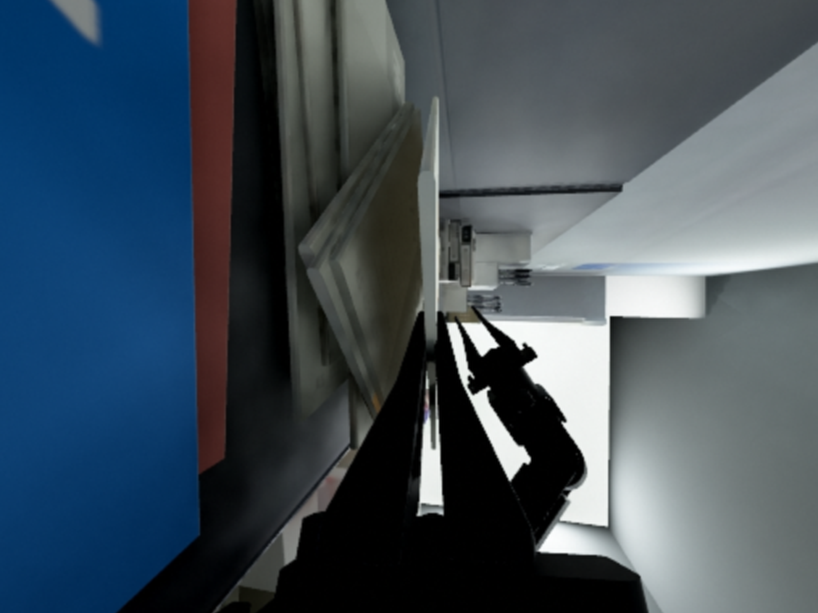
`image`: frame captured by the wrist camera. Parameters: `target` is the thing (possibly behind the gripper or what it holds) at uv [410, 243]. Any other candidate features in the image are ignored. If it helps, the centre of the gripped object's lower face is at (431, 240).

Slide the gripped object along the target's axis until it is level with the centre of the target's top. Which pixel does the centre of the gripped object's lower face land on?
(408, 240)
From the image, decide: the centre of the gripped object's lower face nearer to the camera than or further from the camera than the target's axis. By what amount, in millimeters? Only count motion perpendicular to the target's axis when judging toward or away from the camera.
Hard to tell from this view: somewhere between 26.0 mm nearer and 2.0 mm nearer. I'd look again from closer, or from another side.
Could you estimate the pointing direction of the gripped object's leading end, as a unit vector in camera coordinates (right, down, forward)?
[-1.00, 0.01, 0.08]
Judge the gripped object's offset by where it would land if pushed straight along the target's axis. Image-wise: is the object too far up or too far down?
Too far up
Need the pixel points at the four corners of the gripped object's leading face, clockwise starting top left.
(432, 96), (435, 256), (431, 449), (416, 171)
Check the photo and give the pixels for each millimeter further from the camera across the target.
0.3
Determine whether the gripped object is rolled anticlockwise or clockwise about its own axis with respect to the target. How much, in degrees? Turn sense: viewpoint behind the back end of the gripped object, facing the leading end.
Clockwise, 5.4 degrees
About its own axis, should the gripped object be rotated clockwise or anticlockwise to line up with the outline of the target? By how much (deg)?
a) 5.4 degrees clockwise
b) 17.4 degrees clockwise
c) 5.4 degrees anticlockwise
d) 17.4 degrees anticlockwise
c
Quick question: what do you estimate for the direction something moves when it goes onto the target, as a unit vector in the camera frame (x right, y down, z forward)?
[-0.99, -0.02, 0.16]
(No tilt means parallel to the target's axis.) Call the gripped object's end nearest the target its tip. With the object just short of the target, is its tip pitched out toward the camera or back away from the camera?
Out toward the camera
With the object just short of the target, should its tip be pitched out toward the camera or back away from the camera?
Back away from the camera
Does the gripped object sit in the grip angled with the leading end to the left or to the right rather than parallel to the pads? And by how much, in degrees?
Can't tell exactly from this view: somewhere between 101.0 degrees left and 49.0 degrees left. A closer look or another angle would help.
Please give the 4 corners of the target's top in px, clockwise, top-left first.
(420, 106), (430, 237), (395, 431), (338, 261)
